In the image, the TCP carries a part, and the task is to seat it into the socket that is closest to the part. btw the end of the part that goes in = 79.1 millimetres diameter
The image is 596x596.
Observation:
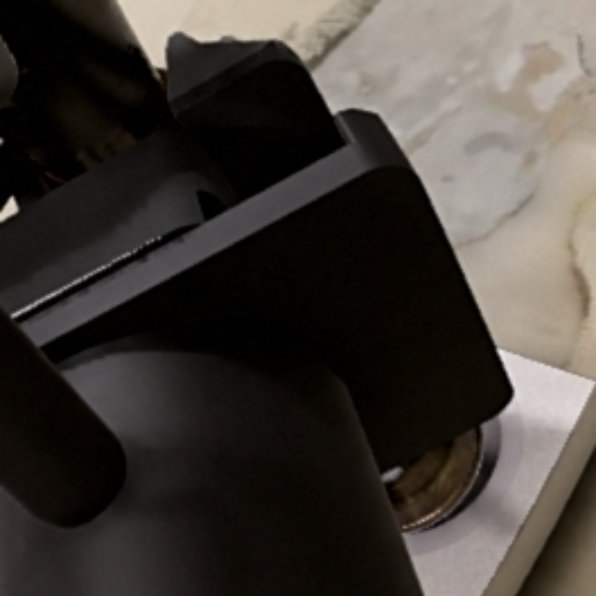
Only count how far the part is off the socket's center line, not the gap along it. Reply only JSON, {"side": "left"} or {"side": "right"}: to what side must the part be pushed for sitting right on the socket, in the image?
{"side": "right"}
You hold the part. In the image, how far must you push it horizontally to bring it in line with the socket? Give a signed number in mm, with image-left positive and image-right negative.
-5 mm
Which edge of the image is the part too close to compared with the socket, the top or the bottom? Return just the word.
bottom
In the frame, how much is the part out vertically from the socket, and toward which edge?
3 mm, toward the bottom edge
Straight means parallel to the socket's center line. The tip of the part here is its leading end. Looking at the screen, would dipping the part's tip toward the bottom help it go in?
Yes
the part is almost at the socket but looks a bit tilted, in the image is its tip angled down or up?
its tip is angled up.
